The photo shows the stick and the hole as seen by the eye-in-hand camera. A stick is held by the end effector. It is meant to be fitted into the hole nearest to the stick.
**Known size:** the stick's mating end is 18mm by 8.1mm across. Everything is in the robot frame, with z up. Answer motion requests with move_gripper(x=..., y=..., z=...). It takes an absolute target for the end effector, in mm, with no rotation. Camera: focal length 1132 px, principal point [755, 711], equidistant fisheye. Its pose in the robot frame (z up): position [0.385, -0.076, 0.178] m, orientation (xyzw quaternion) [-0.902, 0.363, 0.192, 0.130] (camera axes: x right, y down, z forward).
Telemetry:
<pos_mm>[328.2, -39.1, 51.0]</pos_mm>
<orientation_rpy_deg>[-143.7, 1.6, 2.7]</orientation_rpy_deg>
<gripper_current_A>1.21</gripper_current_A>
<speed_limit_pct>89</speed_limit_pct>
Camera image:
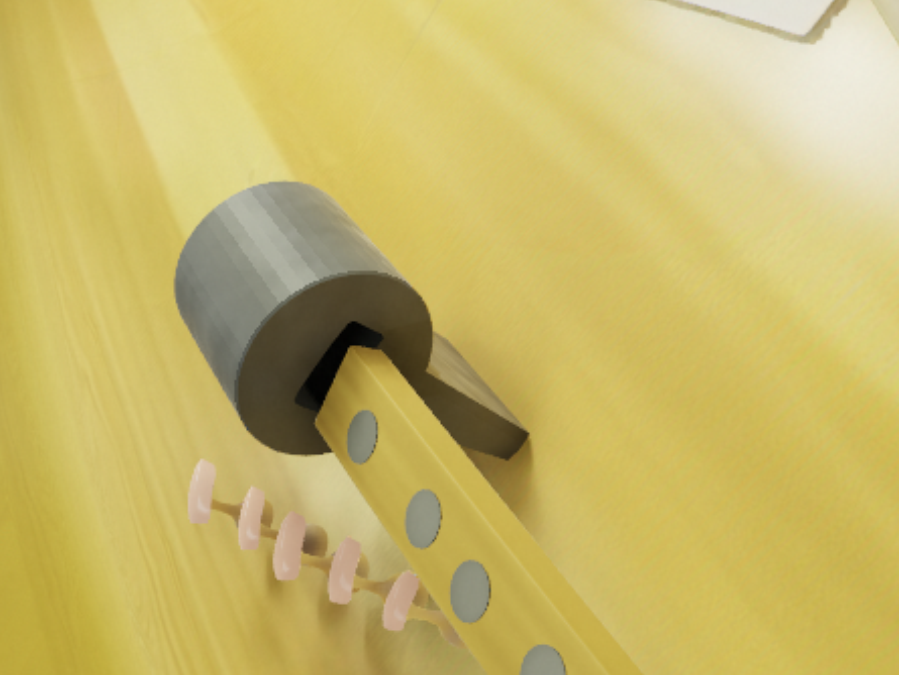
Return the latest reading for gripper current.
1.21 A

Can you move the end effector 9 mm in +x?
move_gripper(x=337.2, y=-39.1, z=51.0)

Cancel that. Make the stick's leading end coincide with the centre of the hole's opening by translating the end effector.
move_gripper(x=330.0, y=-36.9, z=53.7)
